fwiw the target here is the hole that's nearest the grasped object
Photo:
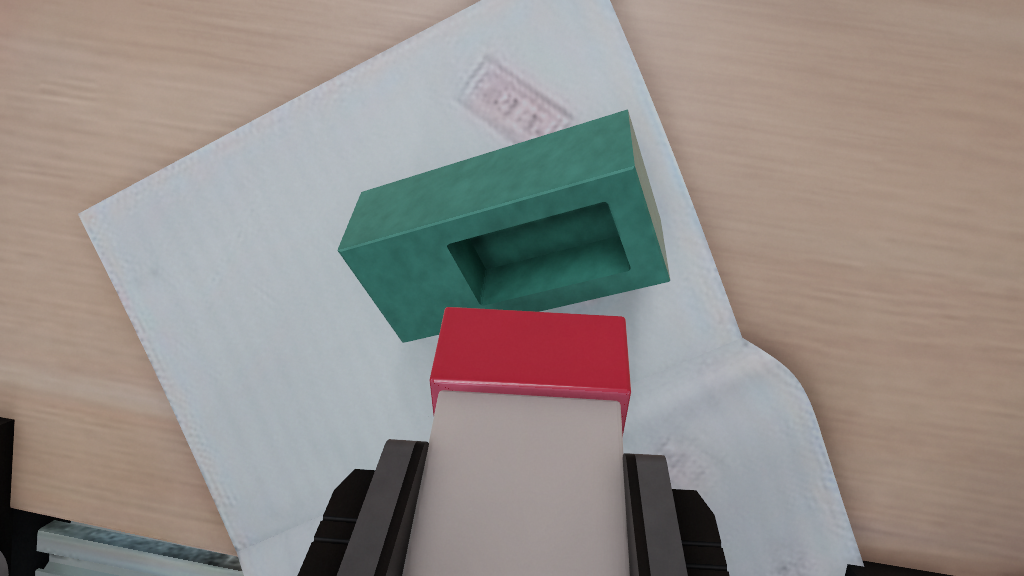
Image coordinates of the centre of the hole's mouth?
(539, 257)
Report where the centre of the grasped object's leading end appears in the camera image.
(533, 340)
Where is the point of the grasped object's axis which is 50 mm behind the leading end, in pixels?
(518, 562)
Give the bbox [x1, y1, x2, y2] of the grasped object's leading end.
[444, 304, 626, 374]
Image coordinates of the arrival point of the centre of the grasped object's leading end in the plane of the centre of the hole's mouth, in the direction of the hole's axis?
(539, 250)
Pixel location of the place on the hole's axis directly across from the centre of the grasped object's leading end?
(533, 348)
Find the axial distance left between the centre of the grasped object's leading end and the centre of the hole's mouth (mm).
31.1 mm
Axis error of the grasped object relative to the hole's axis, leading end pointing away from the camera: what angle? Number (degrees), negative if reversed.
1
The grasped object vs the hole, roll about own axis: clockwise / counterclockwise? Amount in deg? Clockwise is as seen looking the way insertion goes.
Clockwise, 22°
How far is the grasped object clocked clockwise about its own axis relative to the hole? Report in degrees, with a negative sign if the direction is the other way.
22
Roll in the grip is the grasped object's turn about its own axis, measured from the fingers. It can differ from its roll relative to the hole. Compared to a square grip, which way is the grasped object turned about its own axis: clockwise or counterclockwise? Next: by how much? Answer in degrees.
Clockwise, 1°
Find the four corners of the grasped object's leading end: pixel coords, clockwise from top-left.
(444, 304), (626, 314), (616, 374), (449, 364)
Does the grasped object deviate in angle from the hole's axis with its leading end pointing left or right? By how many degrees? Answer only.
0°
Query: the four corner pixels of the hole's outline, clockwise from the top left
(445, 244), (607, 200), (631, 270), (480, 306)
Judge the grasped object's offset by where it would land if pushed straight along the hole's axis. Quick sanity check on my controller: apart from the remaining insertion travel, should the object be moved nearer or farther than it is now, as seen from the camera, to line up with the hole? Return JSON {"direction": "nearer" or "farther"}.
{"direction": "farther"}
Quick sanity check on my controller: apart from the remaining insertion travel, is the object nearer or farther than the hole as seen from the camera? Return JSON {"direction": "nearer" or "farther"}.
{"direction": "nearer"}
